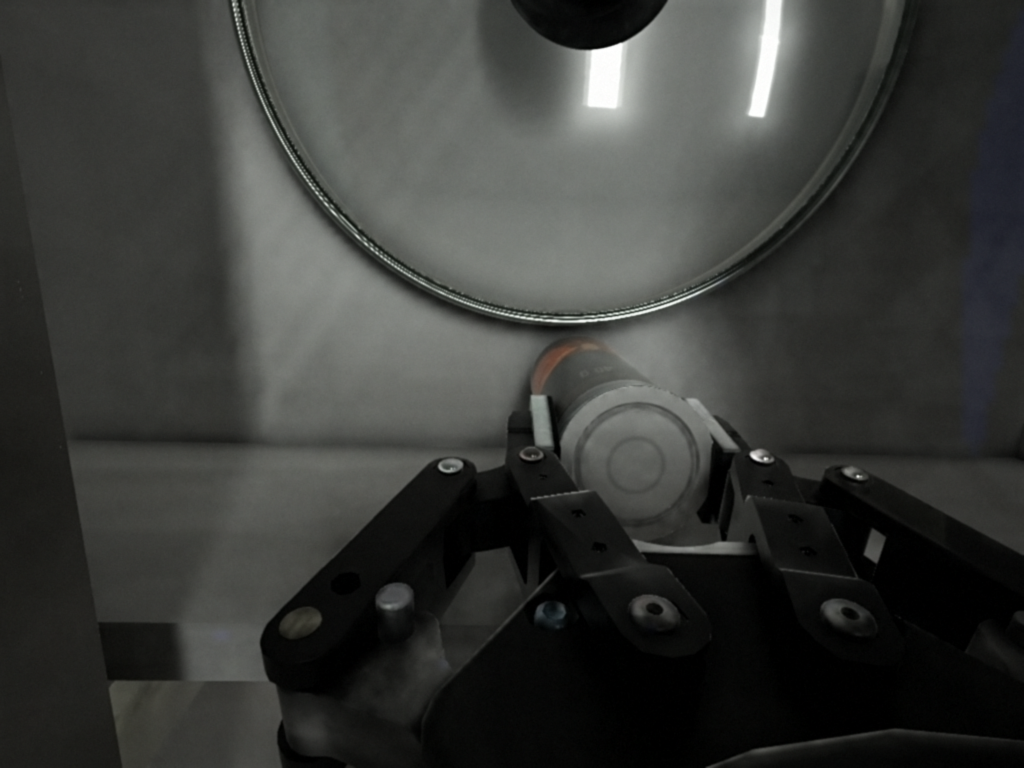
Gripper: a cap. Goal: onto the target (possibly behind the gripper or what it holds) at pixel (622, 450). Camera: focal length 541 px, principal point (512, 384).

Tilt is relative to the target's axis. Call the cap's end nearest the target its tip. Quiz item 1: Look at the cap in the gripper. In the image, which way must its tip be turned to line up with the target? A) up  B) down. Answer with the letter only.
A

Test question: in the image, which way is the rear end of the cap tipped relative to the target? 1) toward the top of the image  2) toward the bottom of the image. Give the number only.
1

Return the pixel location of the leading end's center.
(624, 452)

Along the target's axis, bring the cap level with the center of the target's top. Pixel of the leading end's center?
(621, 449)

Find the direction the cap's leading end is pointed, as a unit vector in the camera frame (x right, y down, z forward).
[-0.03, -0.12, 0.99]

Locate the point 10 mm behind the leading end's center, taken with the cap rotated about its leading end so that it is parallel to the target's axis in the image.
(633, 466)

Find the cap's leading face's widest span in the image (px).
148 px

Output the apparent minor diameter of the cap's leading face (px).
141 px

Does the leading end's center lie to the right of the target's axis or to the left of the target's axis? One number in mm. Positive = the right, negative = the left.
0

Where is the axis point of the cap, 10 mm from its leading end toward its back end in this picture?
(633, 462)
